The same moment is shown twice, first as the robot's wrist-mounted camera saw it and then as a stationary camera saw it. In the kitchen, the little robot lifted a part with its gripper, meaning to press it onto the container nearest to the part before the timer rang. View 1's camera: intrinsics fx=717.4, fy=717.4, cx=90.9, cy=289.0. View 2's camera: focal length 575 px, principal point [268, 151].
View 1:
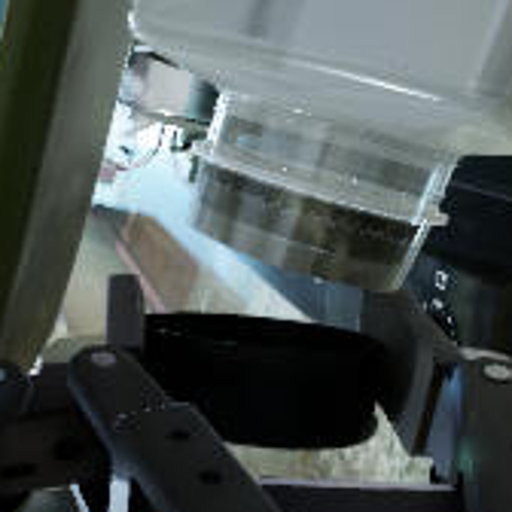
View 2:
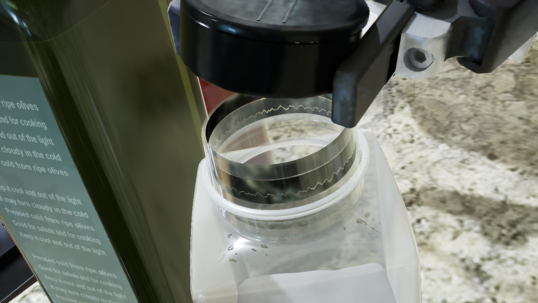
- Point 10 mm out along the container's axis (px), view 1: [275, 293]
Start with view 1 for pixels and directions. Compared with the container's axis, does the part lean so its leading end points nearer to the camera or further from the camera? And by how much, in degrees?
8 degrees further
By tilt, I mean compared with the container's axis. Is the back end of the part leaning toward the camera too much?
Yes
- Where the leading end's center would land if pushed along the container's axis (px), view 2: [278, 104]
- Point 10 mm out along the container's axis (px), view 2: [271, 90]
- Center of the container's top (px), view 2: [276, 117]
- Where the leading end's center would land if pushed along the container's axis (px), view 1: [279, 254]
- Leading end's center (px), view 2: [269, 56]
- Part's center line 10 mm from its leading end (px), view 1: [251, 372]
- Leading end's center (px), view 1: [255, 328]
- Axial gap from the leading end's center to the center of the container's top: 17.4 mm
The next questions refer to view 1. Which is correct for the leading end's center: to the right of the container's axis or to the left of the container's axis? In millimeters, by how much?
1.7 mm left
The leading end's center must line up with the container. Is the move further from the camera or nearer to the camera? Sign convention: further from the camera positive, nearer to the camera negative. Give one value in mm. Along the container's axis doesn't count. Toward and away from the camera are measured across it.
+7.6
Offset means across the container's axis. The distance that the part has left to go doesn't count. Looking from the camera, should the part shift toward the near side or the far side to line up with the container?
Far side
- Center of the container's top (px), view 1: [289, 252]
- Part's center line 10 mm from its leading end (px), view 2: [272, 25]
